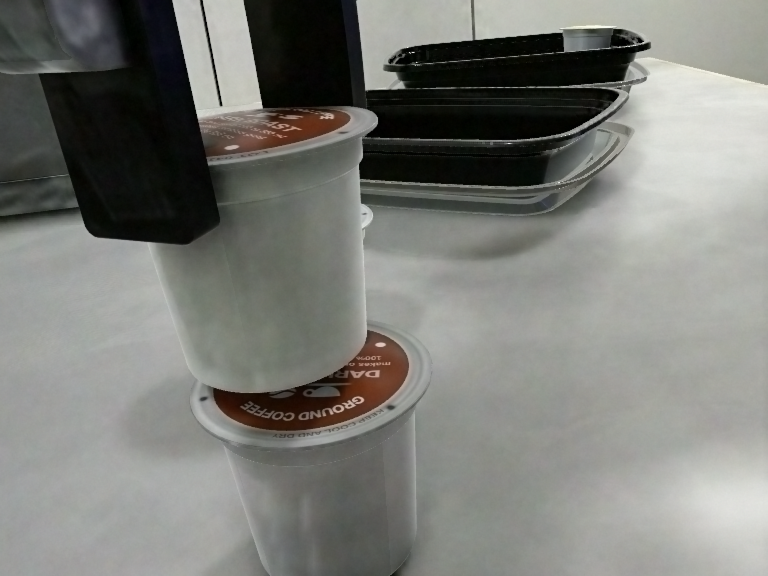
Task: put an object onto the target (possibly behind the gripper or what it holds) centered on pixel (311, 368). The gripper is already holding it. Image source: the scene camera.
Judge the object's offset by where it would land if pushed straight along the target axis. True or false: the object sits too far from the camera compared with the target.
True

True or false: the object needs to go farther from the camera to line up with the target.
False

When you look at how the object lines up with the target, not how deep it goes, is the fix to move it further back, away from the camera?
No

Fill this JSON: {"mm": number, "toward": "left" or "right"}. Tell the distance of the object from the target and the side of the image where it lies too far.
{"mm": 5.8, "toward": "left"}

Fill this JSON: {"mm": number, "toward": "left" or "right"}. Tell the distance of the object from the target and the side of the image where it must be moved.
{"mm": 5.8, "toward": "right"}

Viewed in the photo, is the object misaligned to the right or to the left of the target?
Left
